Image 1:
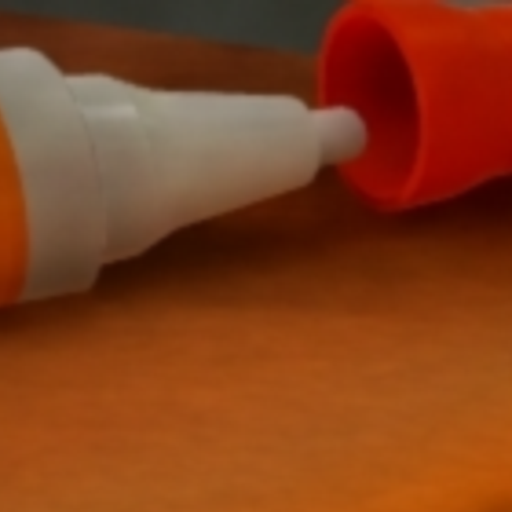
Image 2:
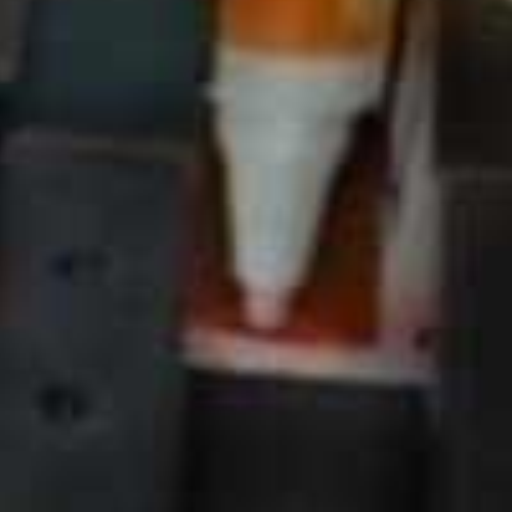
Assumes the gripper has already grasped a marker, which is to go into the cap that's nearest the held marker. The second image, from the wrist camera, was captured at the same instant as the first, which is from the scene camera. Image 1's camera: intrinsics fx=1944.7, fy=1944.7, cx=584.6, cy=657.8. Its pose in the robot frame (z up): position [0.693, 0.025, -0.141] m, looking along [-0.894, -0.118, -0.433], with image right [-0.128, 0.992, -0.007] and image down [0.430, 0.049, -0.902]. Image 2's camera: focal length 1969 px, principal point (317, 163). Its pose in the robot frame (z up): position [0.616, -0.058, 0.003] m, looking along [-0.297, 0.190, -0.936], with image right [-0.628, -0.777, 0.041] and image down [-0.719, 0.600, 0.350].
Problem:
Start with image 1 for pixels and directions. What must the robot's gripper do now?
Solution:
It's lined up and straight, so guide it straight in.
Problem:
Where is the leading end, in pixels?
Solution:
(359, 132)
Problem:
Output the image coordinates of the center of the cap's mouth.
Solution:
(370, 108)
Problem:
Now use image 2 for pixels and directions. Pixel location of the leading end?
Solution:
(265, 324)
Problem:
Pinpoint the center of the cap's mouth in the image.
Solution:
(264, 342)
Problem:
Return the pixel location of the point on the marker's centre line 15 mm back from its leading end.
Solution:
(278, 177)
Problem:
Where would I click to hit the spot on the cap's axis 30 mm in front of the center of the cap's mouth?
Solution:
(294, 37)
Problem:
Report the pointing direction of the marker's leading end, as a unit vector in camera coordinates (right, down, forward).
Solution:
[-0.09, 0.93, 0.35]
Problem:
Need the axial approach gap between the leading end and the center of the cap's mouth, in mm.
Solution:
1.1
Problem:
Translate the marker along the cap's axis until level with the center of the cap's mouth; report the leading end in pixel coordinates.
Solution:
(264, 335)
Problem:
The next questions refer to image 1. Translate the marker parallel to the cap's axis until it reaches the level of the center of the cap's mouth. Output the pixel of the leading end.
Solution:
(371, 130)
